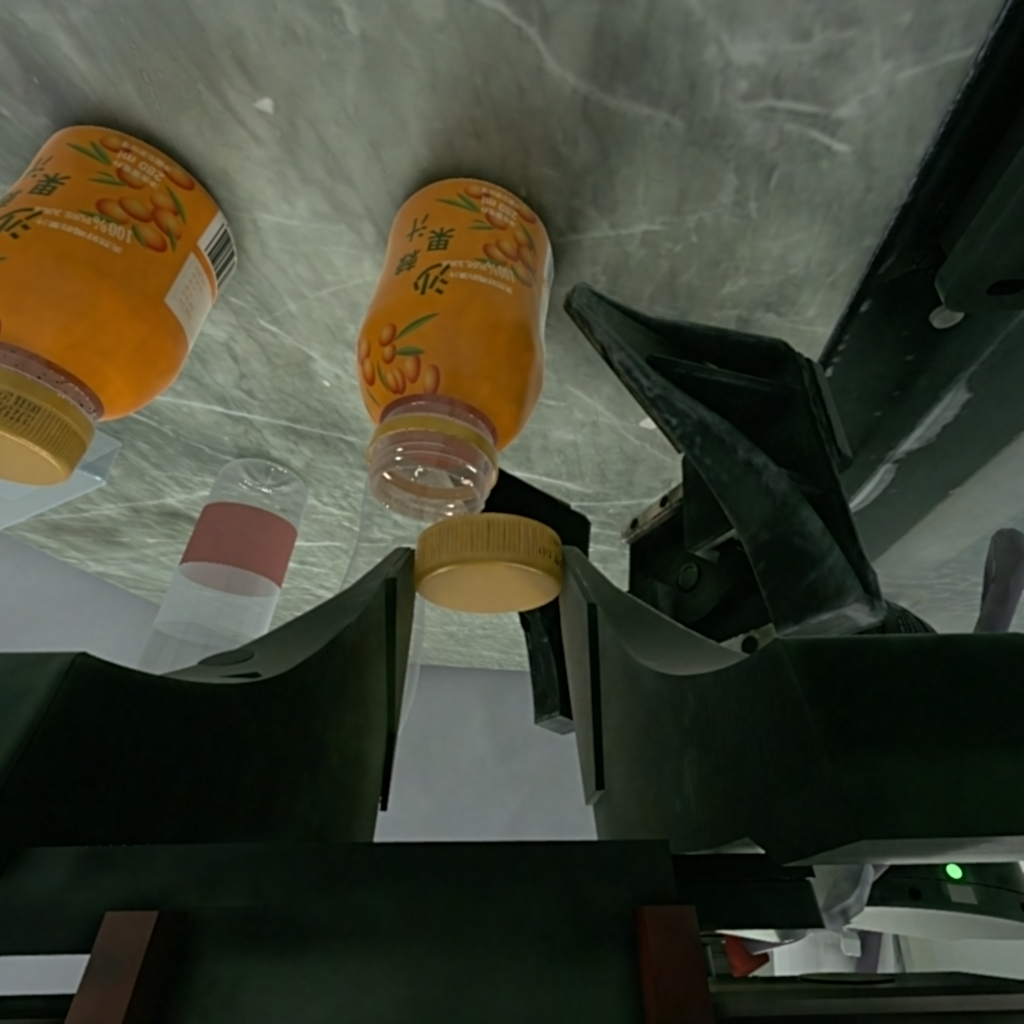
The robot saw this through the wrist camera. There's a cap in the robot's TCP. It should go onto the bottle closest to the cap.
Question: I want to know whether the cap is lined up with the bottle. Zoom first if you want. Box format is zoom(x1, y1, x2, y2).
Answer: zoom(310, 320, 720, 730)
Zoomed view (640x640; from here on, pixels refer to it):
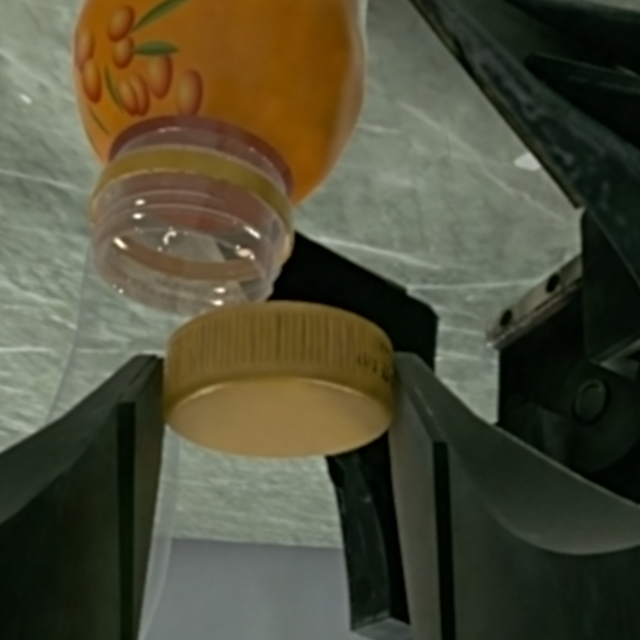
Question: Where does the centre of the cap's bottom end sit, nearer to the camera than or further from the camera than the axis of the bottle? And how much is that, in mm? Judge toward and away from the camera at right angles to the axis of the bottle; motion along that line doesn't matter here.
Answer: nearer, 5.6 mm
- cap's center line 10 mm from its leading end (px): (278, 408)
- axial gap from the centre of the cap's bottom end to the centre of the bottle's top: 16.1 mm
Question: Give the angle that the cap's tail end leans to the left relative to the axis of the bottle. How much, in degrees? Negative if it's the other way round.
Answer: -5
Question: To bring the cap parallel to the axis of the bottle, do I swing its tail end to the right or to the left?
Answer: left
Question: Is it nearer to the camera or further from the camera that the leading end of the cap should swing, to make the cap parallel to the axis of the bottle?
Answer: nearer
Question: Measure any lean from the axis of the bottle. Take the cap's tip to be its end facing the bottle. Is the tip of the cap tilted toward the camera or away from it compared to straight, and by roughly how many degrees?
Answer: Away from the camera, 2°
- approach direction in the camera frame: [0.08, -0.87, 0.48]
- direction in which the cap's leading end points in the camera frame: [-0.01, -0.87, 0.49]
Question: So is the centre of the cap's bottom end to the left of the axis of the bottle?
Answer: no
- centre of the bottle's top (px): (182, 277)
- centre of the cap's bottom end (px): (279, 356)
